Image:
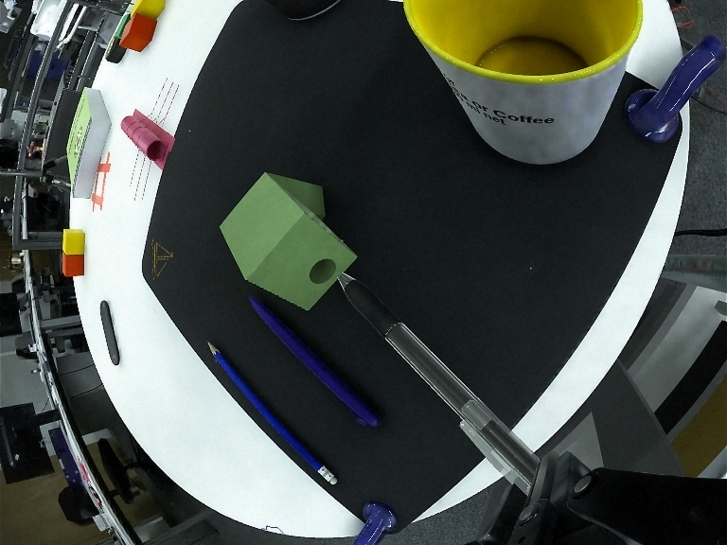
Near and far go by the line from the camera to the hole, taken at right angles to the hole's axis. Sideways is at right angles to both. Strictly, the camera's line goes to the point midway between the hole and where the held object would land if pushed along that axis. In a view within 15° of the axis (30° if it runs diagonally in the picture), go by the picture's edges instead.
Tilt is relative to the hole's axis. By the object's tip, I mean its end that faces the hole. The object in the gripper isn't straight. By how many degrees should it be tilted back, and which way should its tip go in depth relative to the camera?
5°, tip away from the camera
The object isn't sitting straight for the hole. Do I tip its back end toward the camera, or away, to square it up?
Toward
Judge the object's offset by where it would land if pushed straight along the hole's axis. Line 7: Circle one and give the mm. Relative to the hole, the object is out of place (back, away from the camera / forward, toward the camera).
Forward, toward the camera, 5 mm
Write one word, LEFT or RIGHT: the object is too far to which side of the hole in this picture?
RIGHT
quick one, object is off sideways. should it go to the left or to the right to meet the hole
to the left
